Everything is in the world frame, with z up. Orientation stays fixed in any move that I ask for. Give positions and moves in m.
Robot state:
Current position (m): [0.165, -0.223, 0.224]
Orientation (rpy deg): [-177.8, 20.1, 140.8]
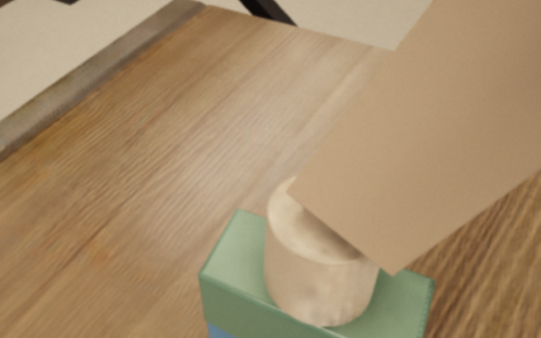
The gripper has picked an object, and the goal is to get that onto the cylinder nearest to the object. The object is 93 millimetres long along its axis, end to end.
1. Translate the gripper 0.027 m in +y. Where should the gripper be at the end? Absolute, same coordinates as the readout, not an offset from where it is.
[0.165, -0.196, 0.224]
